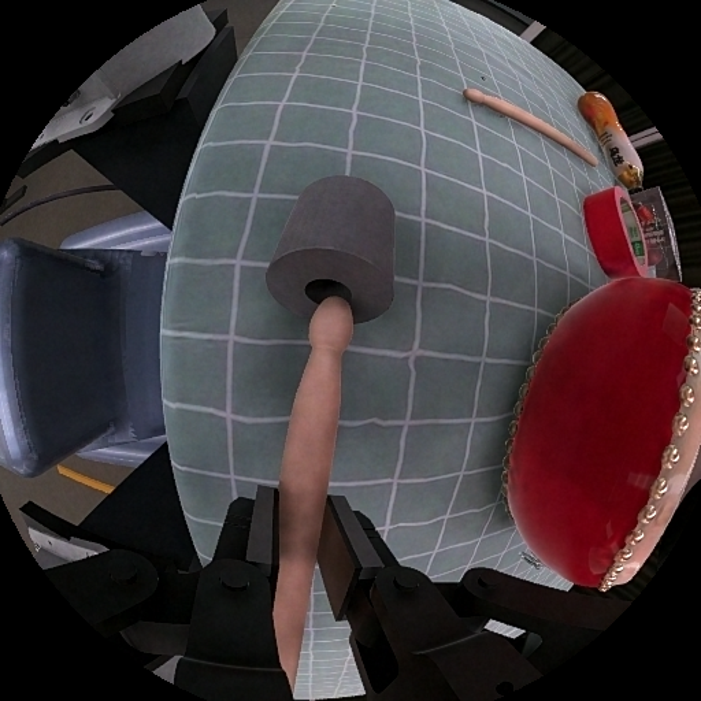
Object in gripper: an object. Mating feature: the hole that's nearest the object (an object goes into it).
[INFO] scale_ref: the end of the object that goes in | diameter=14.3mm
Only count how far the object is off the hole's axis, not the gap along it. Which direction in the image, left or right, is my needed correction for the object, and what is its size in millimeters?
Left, 3.4 mm
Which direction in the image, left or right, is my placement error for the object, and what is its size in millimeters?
Right, 3.4 mm
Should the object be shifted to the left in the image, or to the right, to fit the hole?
It should be shifted to the left.
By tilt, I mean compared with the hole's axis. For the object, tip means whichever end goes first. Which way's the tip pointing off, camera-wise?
Toward the camera.
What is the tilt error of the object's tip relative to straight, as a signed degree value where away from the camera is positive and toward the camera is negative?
-8°
